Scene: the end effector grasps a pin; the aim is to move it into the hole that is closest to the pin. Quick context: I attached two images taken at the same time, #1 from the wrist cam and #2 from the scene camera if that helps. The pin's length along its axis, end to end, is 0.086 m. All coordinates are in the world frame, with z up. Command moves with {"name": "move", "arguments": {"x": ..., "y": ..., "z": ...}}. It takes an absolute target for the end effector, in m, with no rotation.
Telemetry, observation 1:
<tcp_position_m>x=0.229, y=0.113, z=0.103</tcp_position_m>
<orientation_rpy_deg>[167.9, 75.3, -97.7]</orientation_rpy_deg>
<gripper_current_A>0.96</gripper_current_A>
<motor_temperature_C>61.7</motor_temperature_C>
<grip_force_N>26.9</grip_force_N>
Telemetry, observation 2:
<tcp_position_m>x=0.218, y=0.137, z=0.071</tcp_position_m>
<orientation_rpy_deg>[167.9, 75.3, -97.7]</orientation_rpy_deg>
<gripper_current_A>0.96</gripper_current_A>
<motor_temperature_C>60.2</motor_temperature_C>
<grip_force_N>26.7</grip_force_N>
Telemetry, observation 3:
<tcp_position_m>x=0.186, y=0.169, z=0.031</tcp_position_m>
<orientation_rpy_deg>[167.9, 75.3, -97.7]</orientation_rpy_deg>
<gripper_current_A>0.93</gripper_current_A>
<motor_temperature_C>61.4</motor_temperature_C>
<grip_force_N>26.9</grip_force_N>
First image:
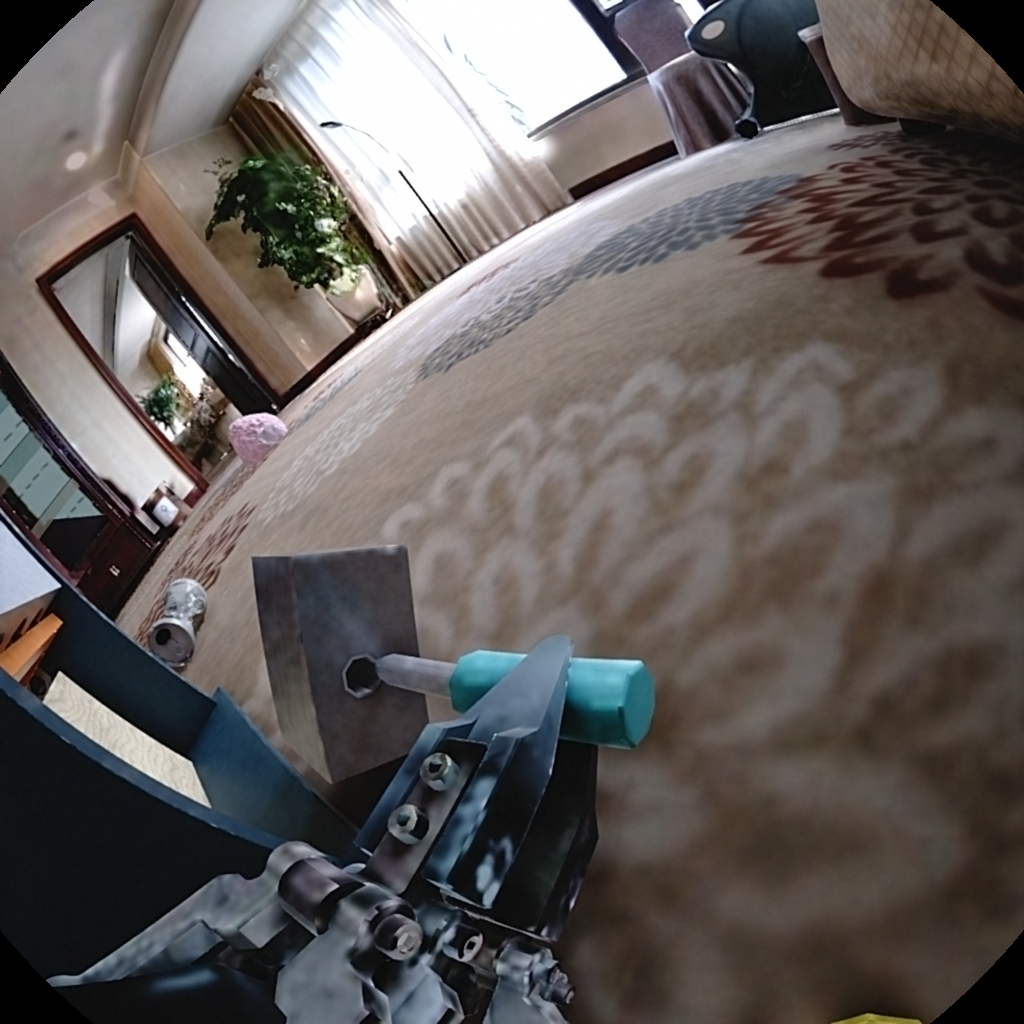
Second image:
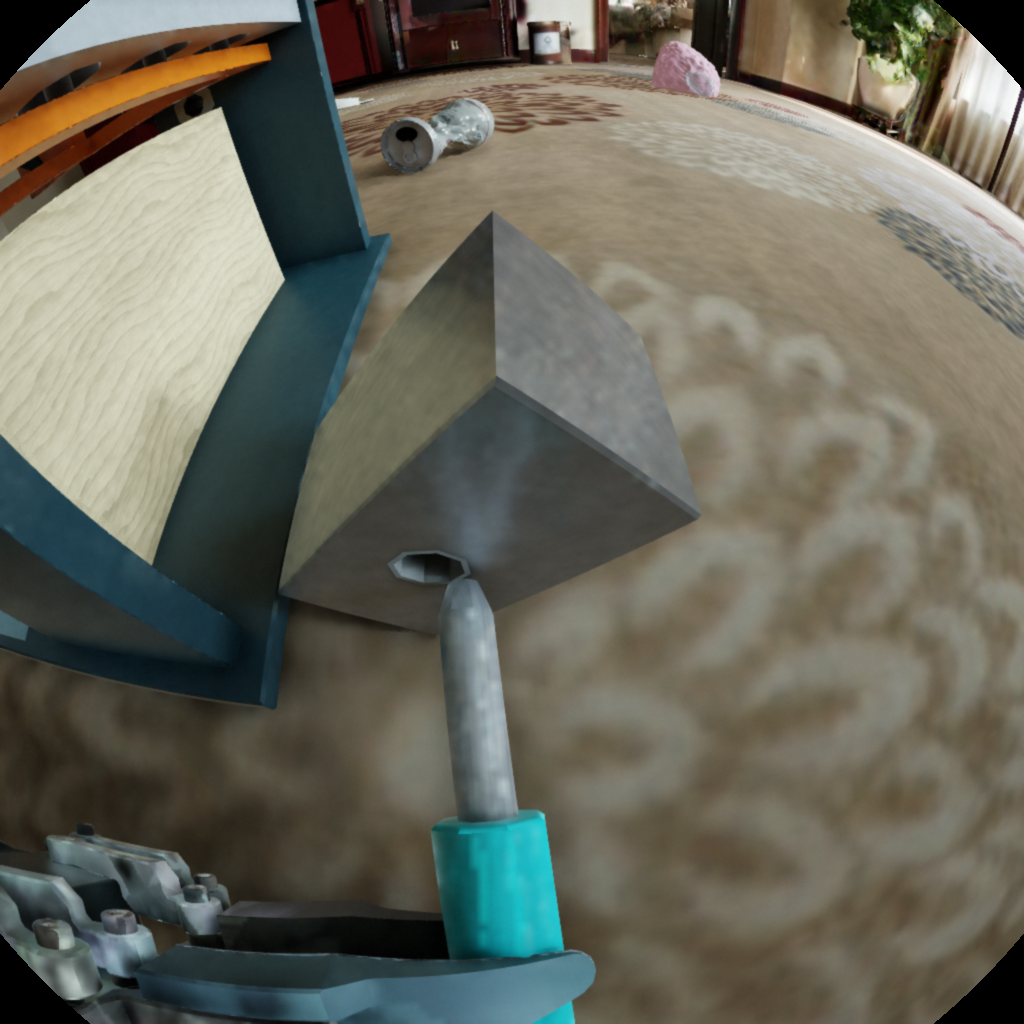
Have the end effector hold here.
{"name": "move", "arguments": {"x": 0.186, "y": 0.169, "z": 0.031}}
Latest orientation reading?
[167.9, 75.3, -97.7]
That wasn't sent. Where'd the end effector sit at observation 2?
x=0.218, y=0.137, z=0.071
